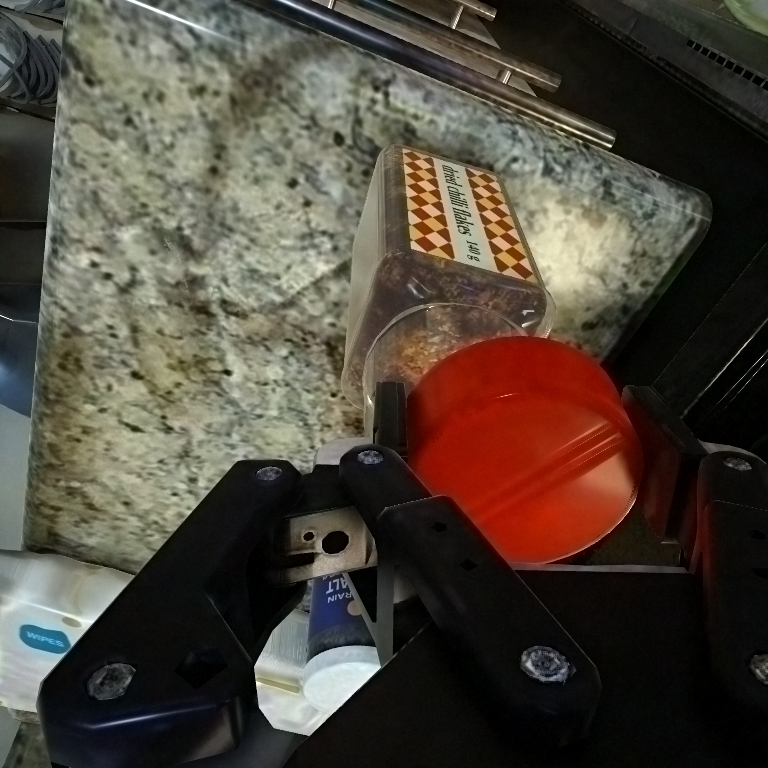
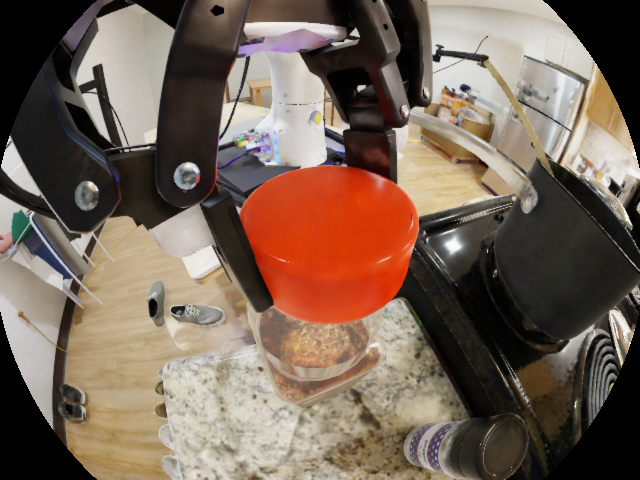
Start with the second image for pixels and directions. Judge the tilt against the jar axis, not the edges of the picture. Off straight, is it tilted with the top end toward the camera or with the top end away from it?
Top away

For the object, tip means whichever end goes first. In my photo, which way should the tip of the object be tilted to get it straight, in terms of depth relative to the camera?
Away from the camera

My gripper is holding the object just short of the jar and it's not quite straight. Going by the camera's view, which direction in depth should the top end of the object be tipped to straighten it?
Toward the camera

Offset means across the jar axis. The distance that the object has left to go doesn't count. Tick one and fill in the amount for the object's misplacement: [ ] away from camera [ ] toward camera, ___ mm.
Away from camera, 13.5 mm

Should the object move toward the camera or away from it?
toward

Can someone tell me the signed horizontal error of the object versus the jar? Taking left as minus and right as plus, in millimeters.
+3.8 mm

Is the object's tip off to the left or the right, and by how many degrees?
The right, 4°

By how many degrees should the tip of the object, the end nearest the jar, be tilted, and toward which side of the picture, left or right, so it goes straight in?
4° to the left
